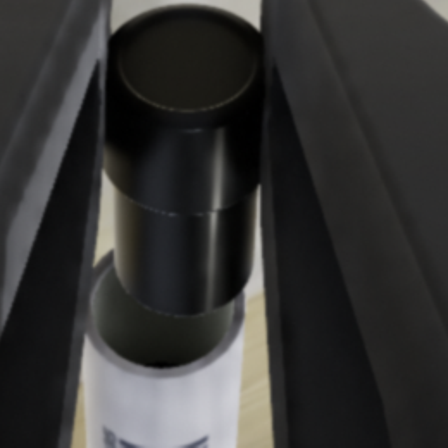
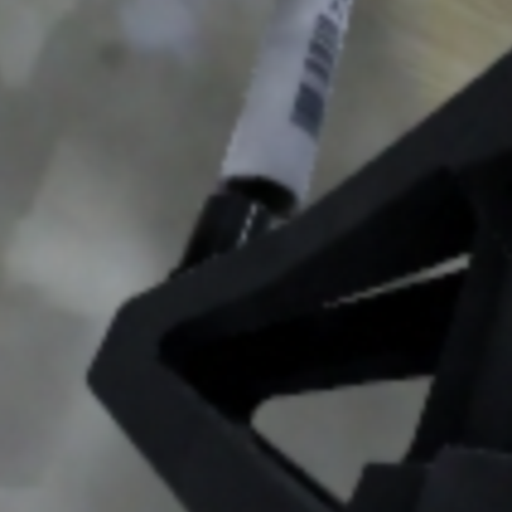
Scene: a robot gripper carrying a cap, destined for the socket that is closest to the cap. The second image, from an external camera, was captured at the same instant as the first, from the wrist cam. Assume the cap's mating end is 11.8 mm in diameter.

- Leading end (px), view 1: (184, 261)
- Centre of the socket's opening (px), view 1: (163, 301)
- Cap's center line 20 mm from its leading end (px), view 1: (187, 95)
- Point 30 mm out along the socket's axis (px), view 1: (165, 66)
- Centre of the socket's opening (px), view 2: (259, 198)
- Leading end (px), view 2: (239, 210)
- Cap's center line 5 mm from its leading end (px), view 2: (229, 237)
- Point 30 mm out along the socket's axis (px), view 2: (207, 371)
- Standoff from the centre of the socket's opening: 3.0 mm
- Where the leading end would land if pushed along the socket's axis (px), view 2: (243, 194)
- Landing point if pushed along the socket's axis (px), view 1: (183, 282)

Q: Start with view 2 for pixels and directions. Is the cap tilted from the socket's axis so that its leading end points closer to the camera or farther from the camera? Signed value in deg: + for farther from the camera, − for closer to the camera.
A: -3

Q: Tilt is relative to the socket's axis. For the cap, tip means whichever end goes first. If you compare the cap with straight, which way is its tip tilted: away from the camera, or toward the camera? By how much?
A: Toward the camera, 3 degrees

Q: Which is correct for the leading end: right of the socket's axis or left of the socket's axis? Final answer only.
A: Left

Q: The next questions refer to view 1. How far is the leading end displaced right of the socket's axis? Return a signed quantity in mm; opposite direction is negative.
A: 1.7

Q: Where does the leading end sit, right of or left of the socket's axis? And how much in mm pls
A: Right, 1.7 mm

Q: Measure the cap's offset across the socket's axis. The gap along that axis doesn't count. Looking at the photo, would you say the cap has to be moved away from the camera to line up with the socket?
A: No

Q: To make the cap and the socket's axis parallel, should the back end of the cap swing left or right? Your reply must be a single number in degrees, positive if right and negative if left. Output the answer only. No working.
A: 0
